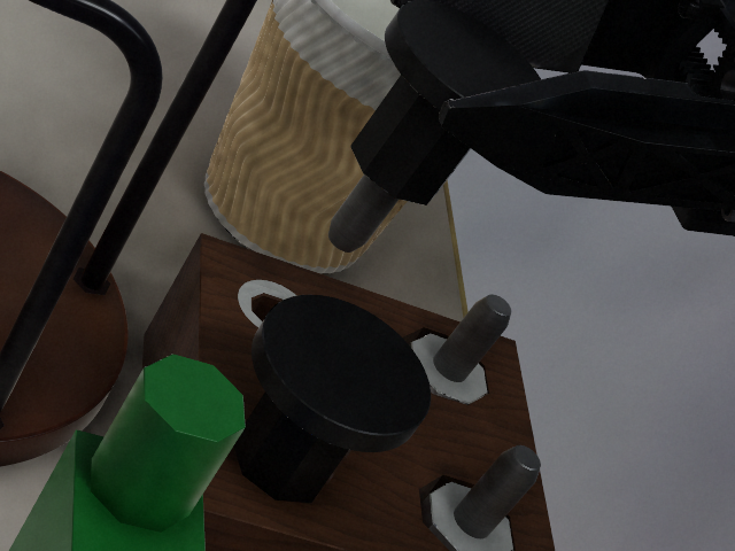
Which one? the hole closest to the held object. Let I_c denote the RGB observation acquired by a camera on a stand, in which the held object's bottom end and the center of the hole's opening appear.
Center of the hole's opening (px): (275, 309)
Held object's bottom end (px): (340, 242)
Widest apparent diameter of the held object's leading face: 35 px
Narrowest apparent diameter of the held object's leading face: 18 px
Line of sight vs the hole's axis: 53.5°
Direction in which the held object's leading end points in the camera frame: [-0.52, 0.68, 0.51]
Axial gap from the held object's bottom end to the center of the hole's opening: 27 mm
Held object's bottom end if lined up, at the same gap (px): (323, 230)
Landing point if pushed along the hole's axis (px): (291, 320)
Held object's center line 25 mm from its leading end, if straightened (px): (389, 165)
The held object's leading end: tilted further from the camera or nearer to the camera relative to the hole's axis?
Nearer
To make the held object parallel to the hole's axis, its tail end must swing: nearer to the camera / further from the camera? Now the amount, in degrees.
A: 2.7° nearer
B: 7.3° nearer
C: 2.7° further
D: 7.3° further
A
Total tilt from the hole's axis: 4.5°
